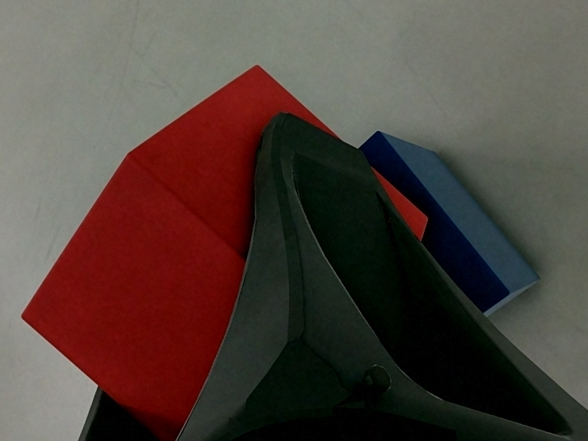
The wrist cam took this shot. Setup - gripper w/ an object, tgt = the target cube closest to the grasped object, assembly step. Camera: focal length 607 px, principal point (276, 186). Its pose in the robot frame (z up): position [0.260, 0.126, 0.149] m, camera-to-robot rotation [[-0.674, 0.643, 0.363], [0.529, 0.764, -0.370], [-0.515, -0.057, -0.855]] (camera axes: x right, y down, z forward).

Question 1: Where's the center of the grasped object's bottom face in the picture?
(278, 208)
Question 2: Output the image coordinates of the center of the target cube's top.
(362, 268)
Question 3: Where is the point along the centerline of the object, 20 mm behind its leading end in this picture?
(244, 252)
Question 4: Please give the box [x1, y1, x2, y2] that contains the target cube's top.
[245, 127, 512, 410]
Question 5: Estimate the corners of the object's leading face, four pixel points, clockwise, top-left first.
(257, 62), (430, 217), (296, 327), (153, 200)
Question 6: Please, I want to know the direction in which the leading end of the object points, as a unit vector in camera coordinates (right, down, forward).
[0.36, -0.43, 0.83]
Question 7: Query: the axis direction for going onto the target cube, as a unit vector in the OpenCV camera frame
[0.52, 0.06, 0.86]
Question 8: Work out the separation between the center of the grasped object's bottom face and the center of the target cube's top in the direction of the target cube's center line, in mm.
18.5
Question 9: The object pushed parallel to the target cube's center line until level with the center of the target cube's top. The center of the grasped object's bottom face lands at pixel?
(314, 210)
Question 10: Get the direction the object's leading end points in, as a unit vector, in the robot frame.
[-0.22, -0.45, -0.87]
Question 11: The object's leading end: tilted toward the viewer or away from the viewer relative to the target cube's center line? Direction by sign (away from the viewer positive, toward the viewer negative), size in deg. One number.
5
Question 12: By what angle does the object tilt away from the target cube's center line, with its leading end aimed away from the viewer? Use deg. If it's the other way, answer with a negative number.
5
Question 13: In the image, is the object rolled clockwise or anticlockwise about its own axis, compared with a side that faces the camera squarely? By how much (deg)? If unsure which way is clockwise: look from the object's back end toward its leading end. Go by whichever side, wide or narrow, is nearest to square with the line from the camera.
5° clockwise
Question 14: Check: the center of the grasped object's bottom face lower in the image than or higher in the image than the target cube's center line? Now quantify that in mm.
15.6 mm higher
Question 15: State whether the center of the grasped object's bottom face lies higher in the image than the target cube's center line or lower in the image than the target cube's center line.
Higher
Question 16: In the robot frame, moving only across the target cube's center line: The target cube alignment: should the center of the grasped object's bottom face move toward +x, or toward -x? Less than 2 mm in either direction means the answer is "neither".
neither
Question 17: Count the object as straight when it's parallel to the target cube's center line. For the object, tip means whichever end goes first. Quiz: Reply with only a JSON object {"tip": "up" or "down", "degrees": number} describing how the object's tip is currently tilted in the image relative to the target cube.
{"tip": "up", "degrees": 29}
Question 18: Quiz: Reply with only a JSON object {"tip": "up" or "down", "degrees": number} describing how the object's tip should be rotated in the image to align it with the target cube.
{"tip": "down", "degrees": 29}
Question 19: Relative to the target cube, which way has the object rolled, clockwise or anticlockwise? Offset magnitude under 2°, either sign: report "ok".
ok
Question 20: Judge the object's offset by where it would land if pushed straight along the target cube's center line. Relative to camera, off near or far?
Far
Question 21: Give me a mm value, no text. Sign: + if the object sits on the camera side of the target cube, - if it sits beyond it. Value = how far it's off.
-12.9
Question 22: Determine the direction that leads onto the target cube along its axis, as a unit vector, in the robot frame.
[0.00, 0.00, -1.00]
